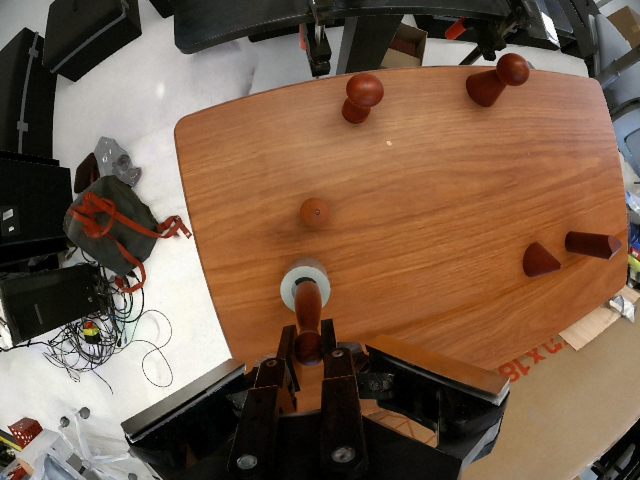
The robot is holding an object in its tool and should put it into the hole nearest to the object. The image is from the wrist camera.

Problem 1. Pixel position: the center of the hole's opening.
[305, 290]
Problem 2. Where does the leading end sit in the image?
[307, 291]
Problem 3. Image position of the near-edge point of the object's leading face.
[308, 280]
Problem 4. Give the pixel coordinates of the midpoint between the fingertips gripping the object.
[311, 337]
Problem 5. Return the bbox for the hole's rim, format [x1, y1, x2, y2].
[291, 277, 319, 303]
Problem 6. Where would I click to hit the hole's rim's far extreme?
[304, 303]
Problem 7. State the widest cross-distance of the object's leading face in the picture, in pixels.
25 px
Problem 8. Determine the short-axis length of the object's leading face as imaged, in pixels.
22 px
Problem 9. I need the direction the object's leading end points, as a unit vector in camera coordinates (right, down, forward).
[-0.06, -0.31, 0.95]
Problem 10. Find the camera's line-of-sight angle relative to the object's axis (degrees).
28°
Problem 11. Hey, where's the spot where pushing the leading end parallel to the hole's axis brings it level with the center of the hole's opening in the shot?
[307, 290]
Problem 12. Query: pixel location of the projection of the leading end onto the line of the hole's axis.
[305, 291]
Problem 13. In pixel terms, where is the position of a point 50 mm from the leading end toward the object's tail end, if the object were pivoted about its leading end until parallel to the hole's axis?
[307, 316]
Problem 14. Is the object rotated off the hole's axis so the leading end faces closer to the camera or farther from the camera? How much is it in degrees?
Closer, 12°
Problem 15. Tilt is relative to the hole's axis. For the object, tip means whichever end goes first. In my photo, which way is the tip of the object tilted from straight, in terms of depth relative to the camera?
Toward the camera
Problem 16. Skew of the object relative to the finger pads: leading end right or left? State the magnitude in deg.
Left, 1°
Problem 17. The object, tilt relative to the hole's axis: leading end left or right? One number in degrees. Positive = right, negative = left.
-2
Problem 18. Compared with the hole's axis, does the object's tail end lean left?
No
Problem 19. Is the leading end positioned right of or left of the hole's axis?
Right
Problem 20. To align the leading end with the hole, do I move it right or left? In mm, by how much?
Left, 1.7 mm
